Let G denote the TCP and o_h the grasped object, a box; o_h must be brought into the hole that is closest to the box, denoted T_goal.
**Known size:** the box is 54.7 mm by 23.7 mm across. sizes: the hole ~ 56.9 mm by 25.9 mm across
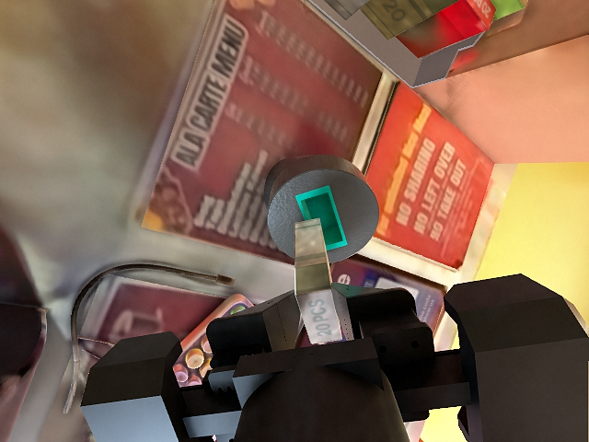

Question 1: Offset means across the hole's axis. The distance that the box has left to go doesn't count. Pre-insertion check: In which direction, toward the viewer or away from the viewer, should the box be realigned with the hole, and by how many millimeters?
Toward the viewer, 16.3 mm
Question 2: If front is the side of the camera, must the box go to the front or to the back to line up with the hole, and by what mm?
To the front, 16.3 mm.
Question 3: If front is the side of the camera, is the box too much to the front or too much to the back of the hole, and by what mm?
Too much to the back, 16.3 mm.
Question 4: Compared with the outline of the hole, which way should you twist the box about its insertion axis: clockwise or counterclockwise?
Twist it counterclockwise.
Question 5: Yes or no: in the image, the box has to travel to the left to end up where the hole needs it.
No
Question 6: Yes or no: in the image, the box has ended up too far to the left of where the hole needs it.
Yes
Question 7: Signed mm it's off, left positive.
12.6 mm
